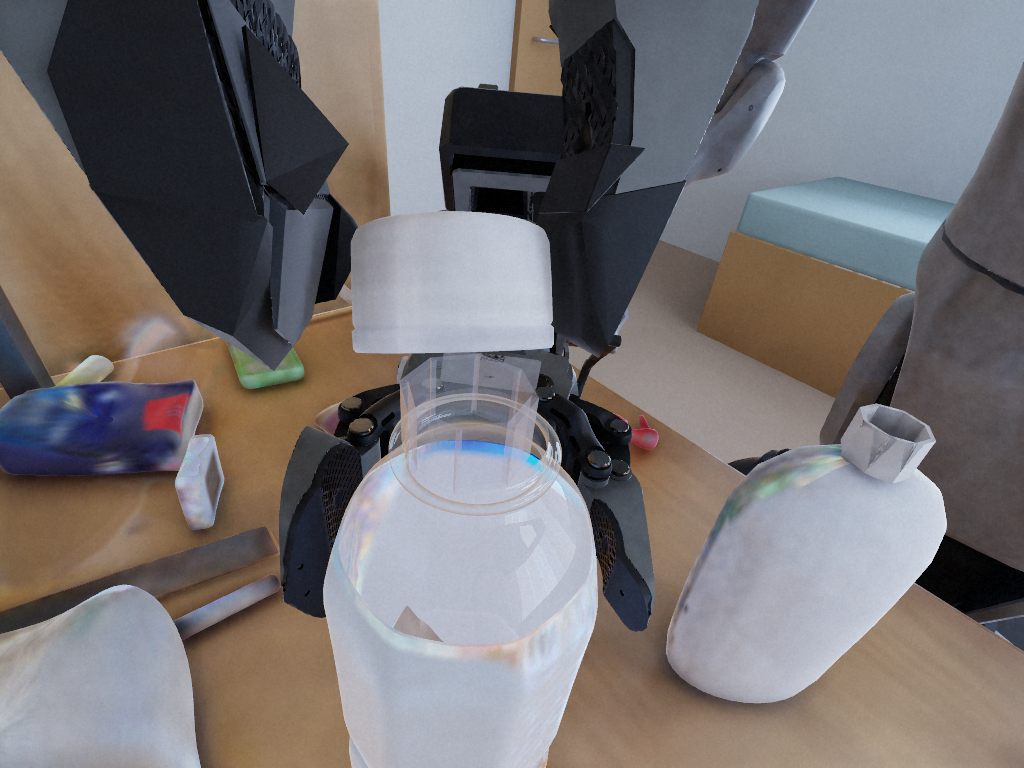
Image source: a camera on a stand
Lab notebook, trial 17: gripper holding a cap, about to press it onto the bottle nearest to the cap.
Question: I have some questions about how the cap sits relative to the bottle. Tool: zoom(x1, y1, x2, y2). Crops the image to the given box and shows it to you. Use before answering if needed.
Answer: zoom(230, 190, 670, 630)
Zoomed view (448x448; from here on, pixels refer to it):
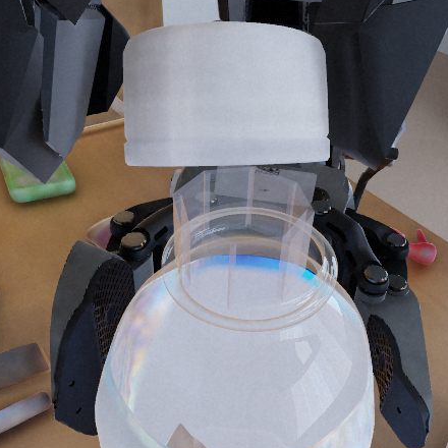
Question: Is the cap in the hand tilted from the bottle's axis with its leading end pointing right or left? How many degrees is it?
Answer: right, 5°
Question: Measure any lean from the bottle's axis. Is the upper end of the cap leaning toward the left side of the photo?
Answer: Yes
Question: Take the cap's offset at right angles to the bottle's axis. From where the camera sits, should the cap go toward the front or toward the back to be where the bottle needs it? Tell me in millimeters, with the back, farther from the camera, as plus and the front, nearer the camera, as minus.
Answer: +6.2 mm
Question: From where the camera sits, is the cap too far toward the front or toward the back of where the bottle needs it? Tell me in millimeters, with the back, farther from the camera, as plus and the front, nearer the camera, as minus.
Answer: -6.2 mm
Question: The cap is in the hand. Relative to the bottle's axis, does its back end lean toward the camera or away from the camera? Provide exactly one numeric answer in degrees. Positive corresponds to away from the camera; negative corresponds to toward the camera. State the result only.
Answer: 29
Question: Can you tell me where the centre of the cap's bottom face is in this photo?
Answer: [229, 161]
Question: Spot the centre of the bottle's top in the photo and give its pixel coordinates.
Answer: [243, 202]
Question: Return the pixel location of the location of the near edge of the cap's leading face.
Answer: [221, 165]
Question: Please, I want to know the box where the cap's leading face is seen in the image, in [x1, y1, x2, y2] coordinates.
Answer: [125, 158, 329, 166]
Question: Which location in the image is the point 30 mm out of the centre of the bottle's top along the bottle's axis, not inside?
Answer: [254, 27]
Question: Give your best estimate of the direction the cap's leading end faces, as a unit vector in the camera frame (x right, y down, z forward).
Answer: [0.02, 0.99, 0.10]
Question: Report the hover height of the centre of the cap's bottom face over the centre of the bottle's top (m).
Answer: 0.0116 m
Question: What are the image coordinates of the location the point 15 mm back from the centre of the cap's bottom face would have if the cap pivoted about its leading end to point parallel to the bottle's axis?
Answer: [233, 65]
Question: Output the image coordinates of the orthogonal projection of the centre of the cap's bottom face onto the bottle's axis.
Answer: [247, 143]
